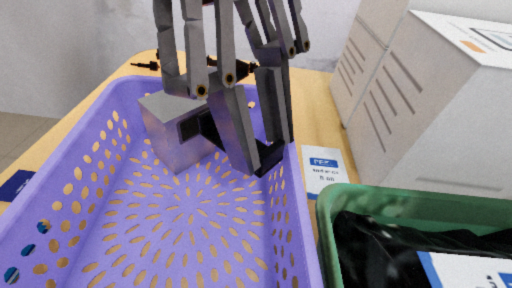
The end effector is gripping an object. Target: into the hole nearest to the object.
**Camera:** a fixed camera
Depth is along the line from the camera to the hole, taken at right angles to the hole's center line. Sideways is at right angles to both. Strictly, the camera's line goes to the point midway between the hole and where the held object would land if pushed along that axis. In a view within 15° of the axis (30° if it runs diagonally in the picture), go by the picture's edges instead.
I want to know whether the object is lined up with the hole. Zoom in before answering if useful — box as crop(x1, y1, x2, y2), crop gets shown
crop(170, 50, 340, 220)
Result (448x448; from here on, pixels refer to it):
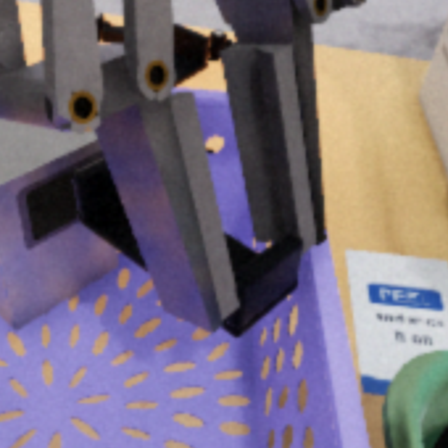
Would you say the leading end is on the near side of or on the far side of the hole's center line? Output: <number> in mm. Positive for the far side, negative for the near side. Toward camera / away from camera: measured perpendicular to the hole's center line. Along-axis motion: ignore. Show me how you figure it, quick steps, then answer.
Leading end at (107,180), hole at (66,199)
Gap along the axis ≈ 7.7 mm
Pushed straight in, it lands at (93,169)
Its miss has a component of 2.6 px to the far side
Scale that way ≈ 1.82 px/mm
Offset = 2.6 / 1.82 = 1.4 mm
Answer: +1.4
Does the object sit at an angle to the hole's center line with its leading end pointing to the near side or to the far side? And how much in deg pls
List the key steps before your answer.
Leading end at (107,180)
50 mm back along its center line: (209,247)
If it were straight, that would be at (209,256)
The difference has a component of 4.9 px to the near side
At about 1.38 px/mm, that's 4.9 / 1.38 = 3.6 mm
Its tail end leans asin(3.6 / 50) = 4° that way, so its leading end points to the far side
Answer: 4° to the far side
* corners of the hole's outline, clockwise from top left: (25,193), (99,157), (101,204), (33,242)
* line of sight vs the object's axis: 49°
